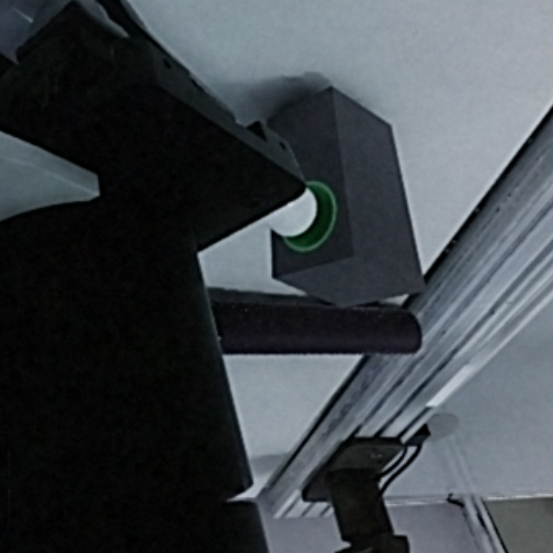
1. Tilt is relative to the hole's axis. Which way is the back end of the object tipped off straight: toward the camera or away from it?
The back end is tipped toward the camera.
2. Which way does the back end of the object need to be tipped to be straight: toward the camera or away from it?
The back end needs to be tipped away from the camera.
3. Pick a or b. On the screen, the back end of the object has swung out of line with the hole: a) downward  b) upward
b
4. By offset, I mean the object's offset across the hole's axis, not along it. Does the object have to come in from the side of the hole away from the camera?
No
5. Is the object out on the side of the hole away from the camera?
No
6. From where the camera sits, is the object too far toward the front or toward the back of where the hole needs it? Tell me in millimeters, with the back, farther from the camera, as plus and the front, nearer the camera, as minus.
-9 mm
